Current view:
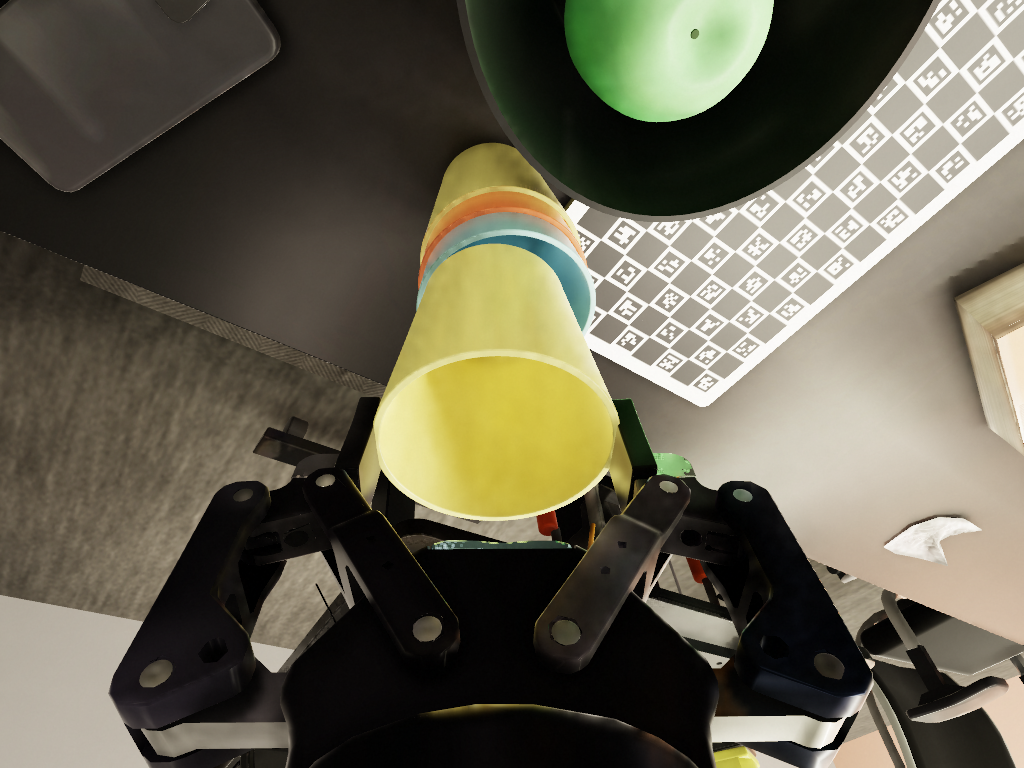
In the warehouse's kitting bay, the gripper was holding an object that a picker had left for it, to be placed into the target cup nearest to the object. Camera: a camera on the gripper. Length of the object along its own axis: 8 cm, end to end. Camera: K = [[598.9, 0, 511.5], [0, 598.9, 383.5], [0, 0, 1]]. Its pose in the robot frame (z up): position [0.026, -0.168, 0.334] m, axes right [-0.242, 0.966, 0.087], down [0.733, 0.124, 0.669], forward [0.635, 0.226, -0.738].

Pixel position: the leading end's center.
(494, 304)

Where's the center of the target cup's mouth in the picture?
(507, 311)

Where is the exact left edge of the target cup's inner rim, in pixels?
(423, 322)

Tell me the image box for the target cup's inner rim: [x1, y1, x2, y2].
[422, 234, 589, 374]

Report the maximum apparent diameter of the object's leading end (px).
138 px

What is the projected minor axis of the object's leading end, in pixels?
116 px

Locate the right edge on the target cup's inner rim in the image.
(590, 300)

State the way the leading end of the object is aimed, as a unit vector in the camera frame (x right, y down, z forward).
[-0.03, -0.66, 0.75]

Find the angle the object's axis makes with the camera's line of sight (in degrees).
34°

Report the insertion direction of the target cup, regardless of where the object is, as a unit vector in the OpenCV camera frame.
[-0.09, -0.67, 0.74]

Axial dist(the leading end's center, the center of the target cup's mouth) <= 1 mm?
no

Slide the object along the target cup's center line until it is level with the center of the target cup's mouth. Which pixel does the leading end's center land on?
(493, 295)

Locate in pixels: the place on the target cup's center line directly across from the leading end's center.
(508, 320)

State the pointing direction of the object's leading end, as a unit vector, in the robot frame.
[0.00, 0.06, -1.00]

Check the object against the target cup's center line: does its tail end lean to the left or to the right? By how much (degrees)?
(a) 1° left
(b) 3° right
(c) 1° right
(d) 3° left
d

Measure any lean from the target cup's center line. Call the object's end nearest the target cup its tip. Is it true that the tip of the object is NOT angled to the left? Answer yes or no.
yes

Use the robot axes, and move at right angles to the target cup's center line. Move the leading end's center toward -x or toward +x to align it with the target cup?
+x

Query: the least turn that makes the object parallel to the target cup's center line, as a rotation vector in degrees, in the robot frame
[-3, 0, 0]

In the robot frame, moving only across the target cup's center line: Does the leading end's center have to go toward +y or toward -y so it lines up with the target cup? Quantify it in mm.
+y, 8 mm

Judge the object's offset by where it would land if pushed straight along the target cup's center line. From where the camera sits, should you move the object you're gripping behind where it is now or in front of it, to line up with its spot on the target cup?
Behind

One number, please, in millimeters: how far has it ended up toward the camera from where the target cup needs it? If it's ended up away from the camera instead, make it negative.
+9 mm

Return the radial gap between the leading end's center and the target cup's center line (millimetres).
10 mm
